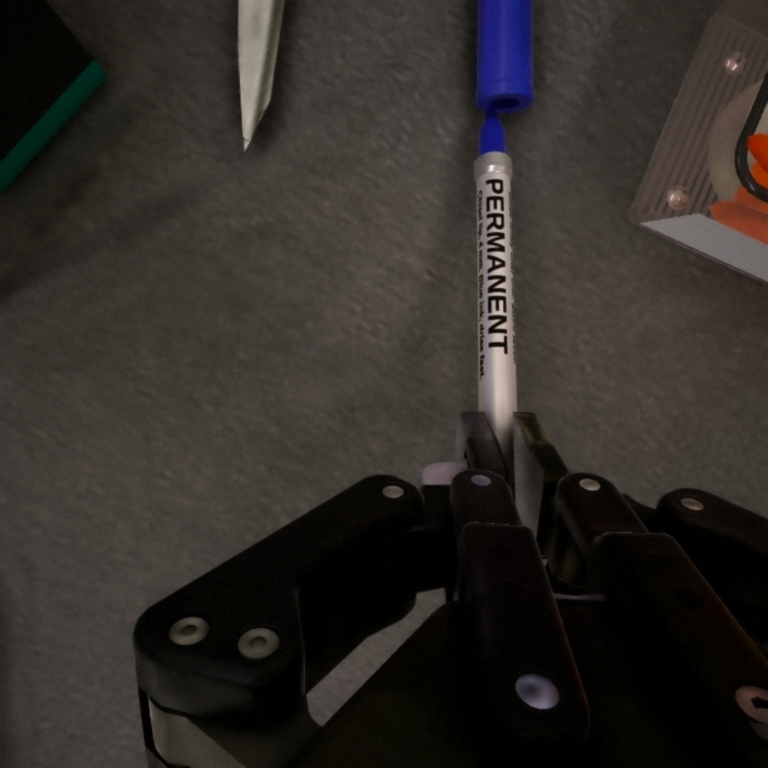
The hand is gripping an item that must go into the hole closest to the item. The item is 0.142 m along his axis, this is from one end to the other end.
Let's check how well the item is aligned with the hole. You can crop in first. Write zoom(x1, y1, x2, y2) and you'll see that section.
zoom(420, 70, 540, 190)
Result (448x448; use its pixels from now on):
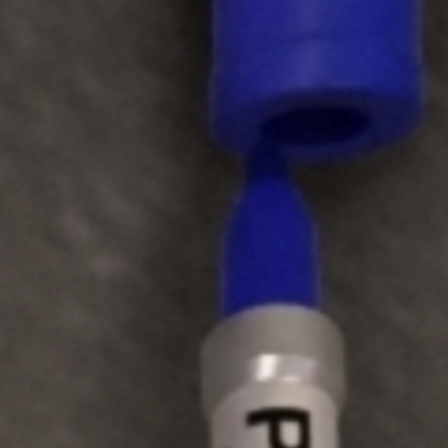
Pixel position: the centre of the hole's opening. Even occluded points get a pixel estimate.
(315, 126)
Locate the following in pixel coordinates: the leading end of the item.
(266, 138)
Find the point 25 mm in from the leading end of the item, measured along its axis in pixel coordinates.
(271, 372)
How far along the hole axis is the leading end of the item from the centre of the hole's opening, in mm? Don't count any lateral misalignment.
2 mm
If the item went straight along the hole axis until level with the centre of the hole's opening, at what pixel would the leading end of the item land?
(267, 114)
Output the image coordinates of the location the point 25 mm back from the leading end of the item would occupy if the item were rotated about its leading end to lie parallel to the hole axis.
(264, 426)
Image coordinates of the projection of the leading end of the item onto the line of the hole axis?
(315, 150)
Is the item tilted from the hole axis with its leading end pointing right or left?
Left
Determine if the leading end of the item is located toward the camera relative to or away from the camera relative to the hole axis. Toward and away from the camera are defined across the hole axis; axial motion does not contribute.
Toward
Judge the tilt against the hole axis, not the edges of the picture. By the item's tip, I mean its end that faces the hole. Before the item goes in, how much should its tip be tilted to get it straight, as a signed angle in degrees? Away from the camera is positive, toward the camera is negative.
-24°
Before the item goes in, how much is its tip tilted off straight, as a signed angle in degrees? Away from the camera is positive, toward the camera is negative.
+24°
